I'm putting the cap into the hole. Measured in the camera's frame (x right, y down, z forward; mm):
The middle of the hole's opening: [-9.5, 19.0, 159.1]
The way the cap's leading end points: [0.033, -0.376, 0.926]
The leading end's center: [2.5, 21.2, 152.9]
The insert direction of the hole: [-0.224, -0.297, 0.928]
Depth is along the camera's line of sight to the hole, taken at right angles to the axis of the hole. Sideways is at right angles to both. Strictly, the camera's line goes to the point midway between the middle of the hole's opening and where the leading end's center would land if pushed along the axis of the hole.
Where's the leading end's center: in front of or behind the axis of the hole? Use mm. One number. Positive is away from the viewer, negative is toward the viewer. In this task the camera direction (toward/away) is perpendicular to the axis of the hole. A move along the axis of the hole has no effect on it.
+4.2
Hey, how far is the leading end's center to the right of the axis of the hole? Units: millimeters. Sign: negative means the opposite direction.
+9.4
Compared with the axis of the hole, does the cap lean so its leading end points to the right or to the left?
right
